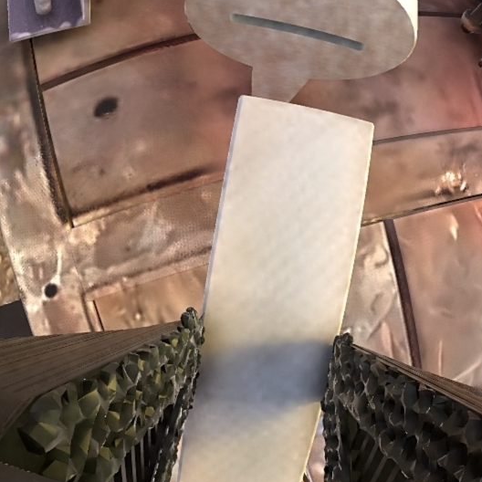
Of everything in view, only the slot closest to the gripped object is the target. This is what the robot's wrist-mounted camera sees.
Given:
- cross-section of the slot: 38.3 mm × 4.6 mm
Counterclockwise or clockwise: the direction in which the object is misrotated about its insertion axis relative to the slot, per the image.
counterclockwise

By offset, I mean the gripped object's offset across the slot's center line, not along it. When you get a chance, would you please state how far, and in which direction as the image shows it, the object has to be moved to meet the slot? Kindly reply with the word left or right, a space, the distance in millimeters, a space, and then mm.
left 5.3 mm

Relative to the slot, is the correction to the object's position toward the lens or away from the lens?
Toward the lens

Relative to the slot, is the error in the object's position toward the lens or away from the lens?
Away from the lens
